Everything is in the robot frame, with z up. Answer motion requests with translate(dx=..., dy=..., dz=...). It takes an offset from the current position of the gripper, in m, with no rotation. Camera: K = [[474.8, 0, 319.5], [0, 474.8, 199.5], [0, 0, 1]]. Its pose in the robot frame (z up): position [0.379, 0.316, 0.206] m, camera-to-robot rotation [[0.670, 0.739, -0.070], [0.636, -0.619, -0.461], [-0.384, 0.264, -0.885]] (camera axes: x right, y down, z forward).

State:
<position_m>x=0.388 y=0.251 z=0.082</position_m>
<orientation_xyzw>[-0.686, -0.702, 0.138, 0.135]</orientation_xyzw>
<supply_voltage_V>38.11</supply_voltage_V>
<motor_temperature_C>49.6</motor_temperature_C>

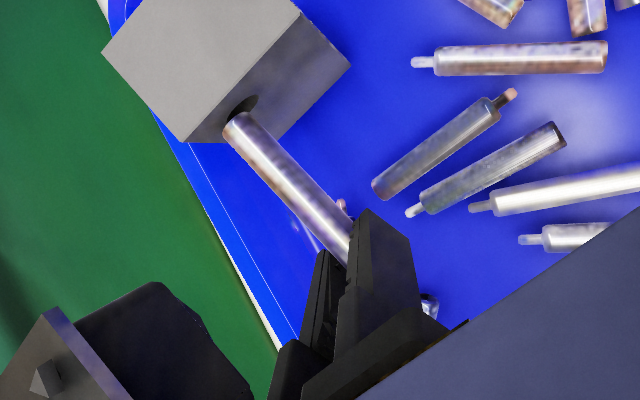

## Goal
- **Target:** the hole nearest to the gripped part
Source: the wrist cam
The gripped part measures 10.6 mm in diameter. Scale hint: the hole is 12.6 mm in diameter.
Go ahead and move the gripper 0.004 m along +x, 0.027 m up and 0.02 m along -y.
translate(dx=0.004, dy=-0.020, dz=0.027)
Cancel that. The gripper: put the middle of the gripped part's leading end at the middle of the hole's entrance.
translate(dx=-0.003, dy=0.002, dz=-0.005)
